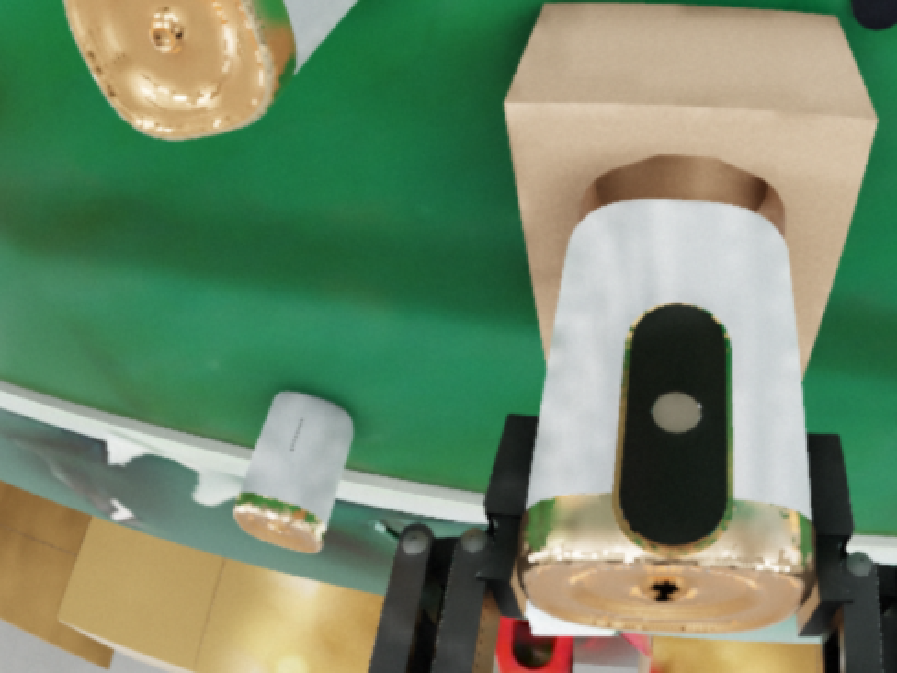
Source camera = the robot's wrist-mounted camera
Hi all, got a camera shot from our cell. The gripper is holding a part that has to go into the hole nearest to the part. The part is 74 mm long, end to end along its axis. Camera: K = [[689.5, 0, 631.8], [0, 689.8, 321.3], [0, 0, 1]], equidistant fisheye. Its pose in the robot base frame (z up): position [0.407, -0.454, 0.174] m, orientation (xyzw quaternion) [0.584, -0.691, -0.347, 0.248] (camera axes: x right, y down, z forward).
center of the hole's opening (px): [680, 244]
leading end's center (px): [676, 275]
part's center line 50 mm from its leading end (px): [669, 478]
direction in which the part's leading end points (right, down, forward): [0.06, -0.79, 0.61]
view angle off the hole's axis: 43.9°
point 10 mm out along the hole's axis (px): [680, 273]
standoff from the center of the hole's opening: 18 mm
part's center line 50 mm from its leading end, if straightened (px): [669, 474]
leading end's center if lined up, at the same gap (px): [679, 297]
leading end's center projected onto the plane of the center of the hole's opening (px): [677, 222]

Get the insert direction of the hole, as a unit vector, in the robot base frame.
[0.00, 0.00, -1.00]

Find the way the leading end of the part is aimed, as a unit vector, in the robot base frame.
[0.03, -0.01, -1.00]

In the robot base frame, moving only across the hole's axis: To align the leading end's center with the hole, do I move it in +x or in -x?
-x

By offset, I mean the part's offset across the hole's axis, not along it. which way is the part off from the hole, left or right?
left

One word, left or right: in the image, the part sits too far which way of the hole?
left

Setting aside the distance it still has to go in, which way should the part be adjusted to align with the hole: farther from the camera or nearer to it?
Farther

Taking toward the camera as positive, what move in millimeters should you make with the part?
-7 mm

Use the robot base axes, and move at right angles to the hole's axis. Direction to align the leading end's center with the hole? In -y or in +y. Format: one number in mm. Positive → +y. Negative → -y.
0

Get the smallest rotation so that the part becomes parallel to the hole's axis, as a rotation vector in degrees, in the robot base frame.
[0, 2, 0]

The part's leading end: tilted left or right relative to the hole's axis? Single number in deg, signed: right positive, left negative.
0.1

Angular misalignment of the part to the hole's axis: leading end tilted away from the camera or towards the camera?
towards

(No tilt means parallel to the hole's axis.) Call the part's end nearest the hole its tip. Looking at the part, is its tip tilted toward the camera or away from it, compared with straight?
toward
